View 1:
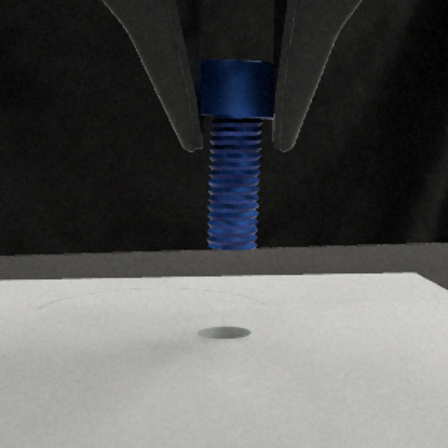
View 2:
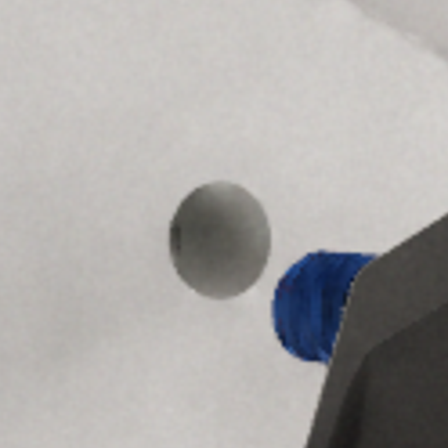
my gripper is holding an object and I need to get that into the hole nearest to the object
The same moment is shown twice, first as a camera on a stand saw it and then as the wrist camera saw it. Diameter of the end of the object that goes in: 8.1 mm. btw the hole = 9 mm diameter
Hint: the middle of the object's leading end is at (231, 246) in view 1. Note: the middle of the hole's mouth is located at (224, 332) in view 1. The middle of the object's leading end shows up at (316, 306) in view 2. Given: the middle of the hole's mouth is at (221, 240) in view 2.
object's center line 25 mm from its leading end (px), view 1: (238, 84)
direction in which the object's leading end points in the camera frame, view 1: [-0.05, 0.97, 0.25]
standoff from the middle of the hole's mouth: 15.2 mm
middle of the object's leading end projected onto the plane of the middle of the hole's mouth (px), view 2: (208, 300)
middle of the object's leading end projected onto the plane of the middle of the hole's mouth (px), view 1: (232, 338)
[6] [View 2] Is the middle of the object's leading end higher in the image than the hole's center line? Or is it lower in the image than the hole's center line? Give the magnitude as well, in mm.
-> lower, 4.7 mm
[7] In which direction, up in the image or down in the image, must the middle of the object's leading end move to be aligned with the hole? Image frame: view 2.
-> up
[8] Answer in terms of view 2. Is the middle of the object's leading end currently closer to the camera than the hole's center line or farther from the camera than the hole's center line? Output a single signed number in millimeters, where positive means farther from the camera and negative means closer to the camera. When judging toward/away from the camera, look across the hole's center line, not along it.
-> -1.0
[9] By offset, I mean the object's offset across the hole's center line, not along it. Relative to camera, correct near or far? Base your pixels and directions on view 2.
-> Far
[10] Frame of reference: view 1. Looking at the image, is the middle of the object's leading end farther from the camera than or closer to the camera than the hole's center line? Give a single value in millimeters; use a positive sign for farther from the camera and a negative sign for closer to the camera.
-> -4.6
